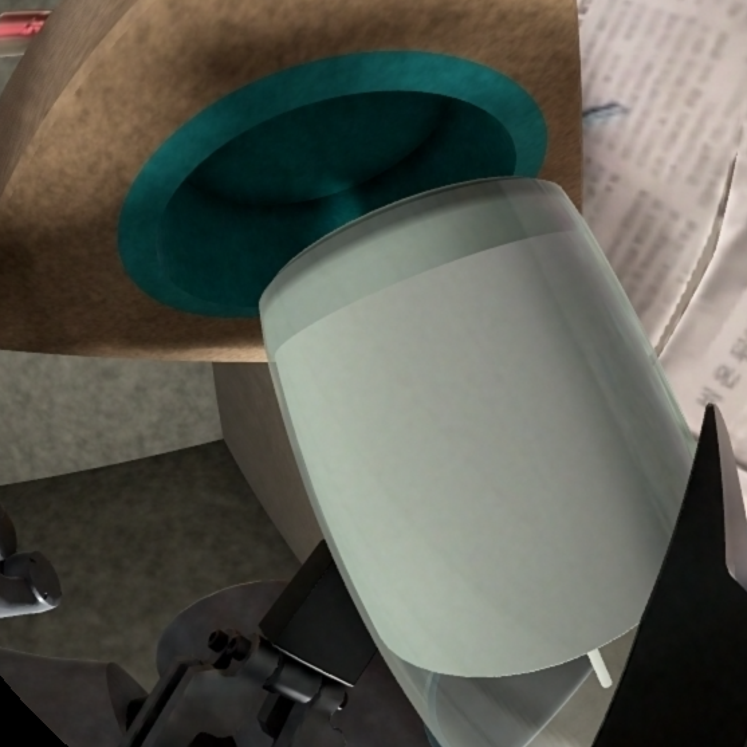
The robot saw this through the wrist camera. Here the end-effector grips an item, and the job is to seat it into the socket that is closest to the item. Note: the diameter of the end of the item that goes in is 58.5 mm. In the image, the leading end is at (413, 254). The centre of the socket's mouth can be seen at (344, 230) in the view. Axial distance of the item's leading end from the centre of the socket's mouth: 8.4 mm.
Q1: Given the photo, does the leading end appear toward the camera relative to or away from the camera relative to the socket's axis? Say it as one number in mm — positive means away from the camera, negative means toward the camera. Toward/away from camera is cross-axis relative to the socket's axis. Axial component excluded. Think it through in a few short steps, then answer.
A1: Leading end at (413, 254), socket at (344, 230)
Gap along the axis ≈ 8.4 mm
Pushed straight in, it lands at (397, 212)
Its miss has a component of 0.7 px away from the camera
Scale that way ≈ 2.61 px/mm
Offset = 0.7 / 2.61 = 0.3 mm
Answer: 0.3
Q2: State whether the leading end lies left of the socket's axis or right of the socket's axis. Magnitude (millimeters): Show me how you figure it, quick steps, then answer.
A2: Leading end at (413, 254), socket at (344, 230)
Gap along the axis ≈ 8.4 mm
Pushed straight in, it lands at (397, 212)
Its miss has a component of 55.7 px right
Scale that way ≈ 5.8 px/mm
Offset = 55.7 / 5.8 = 9.6 mm
Answer: right, 9.6 mm
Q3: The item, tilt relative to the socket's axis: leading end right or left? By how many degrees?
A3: left, 1°
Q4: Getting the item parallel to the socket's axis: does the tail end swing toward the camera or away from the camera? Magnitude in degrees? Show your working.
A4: Leading end at (413, 254)
50 mm back along its center line: (526, 526)
If it were straight, that would be at (529, 538)
The difference has a component of 11.0 px away from the camera
At about 2.04 px/mm, that's 11.0 / 2.04 = 5.4 mm
Its tail end leans asin(5.4 / 50) = 6° that way, so its leading end points toward the camera
Answer: toward, 6°
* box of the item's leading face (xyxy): [257, 168, 559, 313]
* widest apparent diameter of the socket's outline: 374 px
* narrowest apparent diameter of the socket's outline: 189 px
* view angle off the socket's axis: 63°
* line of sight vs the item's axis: 76°
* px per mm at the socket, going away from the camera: 2.6
